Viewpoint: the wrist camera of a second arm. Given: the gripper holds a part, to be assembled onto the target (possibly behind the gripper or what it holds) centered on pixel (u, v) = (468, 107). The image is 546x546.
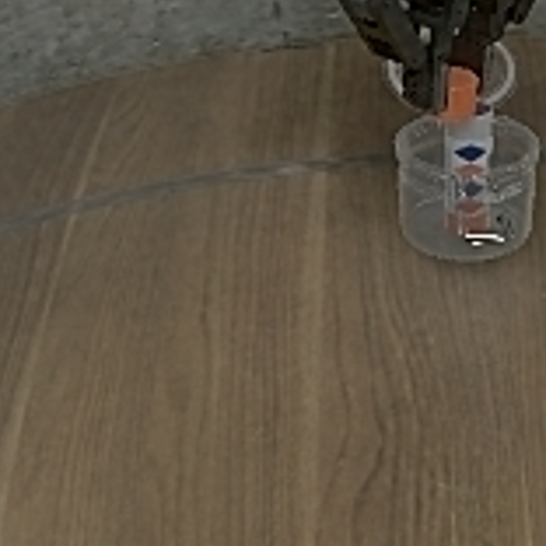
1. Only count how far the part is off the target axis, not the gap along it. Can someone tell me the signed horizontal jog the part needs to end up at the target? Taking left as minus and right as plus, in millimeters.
+10.2 mm
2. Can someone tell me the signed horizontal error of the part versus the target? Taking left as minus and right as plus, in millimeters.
-10.2 mm
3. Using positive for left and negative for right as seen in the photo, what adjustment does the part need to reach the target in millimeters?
-10.2 mm
